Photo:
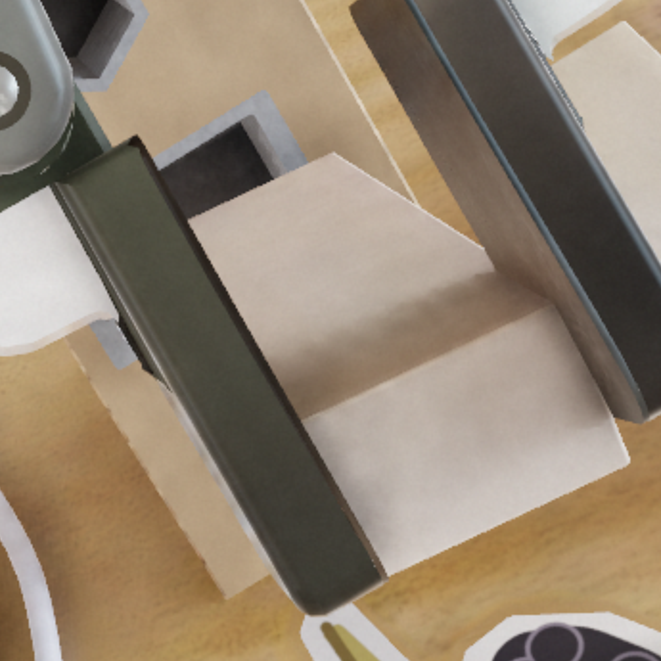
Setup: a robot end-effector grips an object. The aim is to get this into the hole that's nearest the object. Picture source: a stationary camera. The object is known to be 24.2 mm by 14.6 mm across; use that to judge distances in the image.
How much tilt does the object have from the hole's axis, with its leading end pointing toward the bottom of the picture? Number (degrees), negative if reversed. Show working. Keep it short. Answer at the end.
Leading end at (257, 259)
50 mm back along its center line: (374, 370)
If it were straight, that would be at (384, 387)
The difference has a component of 16.8 px toward the top of the picture
At about 11.05 px/mm, that's 16.8 / 11.05 = 1.5 mm
Its rear end leans asin(1.5 / 50) = 2° that way, so its leading end points toward the bottom of the picture
Final answer: 2

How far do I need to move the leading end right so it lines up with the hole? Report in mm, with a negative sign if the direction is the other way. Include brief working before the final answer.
Leading end at (257, 259), hole at (190, 231)
Gap along the axis ≈ 14.7 mm
Pushed straight in, it lands at (229, 230)
Its miss has a component of 38.5 px right
Scale that way ≈ 8.64 px/mm
Offset = 38.5 / 8.64 = 4.5 mm
Final answer: -4.5

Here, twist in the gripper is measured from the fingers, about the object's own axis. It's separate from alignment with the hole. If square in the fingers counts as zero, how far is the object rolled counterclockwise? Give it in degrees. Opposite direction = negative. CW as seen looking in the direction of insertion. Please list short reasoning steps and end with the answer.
Across its leading end, its midline runs from (156, 306) to (359, 211)
Square in the fingers, that would run from (160, 315) to (355, 202)
So it's rolled about 5° clockwise
Final answer: -5

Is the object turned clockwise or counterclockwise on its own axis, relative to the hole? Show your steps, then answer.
Across its leading end, its midline runs from (156, 306) to (359, 211)
Matched to the hole, that would run from (162, 317) to (353, 199)
So it's rolled about 7° clockwise
Final answer: clockwise

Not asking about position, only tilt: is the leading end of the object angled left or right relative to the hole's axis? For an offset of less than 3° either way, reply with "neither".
neither
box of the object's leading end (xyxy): [129, 150, 385, 365]
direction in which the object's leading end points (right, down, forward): [-0.08, -0.22, 0.97]
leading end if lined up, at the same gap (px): (217, 260)
